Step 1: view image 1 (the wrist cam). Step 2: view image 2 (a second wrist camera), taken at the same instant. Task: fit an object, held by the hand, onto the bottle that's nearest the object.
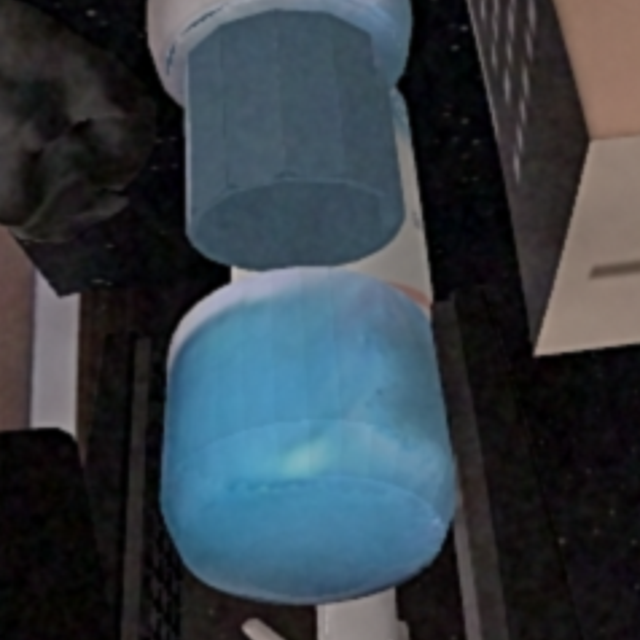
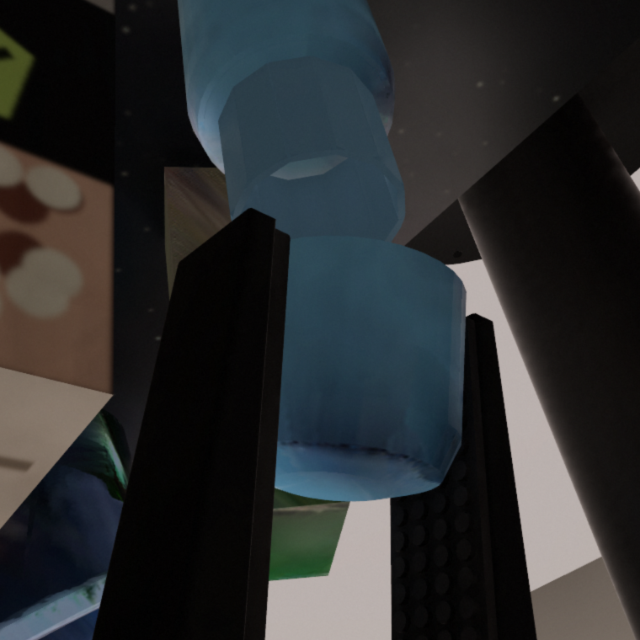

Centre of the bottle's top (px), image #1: [295, 229]
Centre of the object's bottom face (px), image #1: [303, 363]
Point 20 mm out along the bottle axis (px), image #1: [304, 357]
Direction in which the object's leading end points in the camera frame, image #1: [0.03, -0.69, 0.72]
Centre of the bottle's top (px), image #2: [320, 219]
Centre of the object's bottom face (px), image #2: [350, 292]
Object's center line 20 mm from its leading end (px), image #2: [340, 407]
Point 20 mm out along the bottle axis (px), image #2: [339, 299]
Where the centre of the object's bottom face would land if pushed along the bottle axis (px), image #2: [330, 211]
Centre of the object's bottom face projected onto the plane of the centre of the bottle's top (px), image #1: [294, 237]
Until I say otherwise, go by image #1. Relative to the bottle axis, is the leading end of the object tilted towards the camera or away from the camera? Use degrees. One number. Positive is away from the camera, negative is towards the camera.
+22
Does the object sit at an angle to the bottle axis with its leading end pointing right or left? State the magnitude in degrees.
0°
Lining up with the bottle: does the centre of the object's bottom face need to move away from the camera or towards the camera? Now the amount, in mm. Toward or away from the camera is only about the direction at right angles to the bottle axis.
2.5 mm towards
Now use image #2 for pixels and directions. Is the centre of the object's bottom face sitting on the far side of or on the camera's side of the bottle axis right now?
Camera's side
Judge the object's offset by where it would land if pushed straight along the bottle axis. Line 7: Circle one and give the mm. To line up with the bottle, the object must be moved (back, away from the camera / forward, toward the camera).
Back, away from the camera, 1.3 mm
